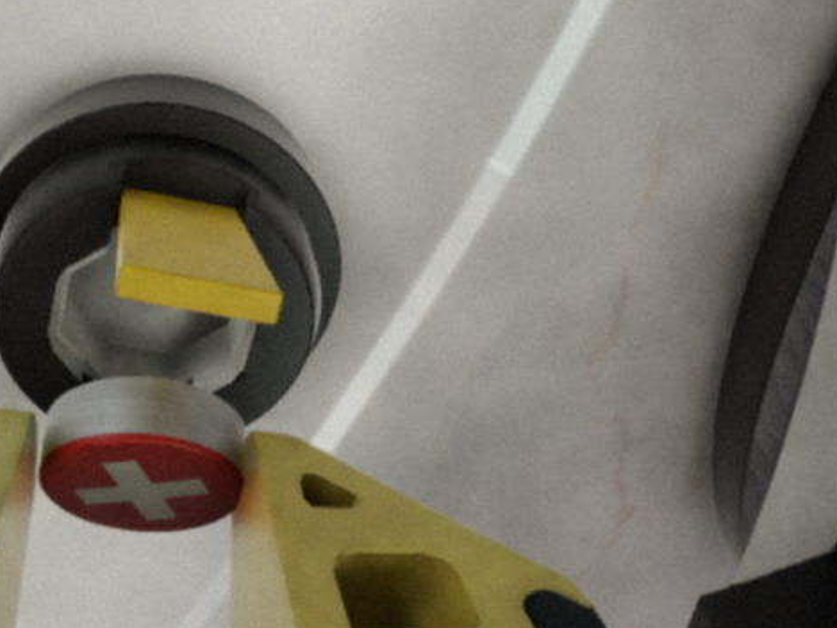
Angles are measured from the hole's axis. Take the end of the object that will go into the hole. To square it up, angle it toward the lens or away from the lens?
Away from the lens
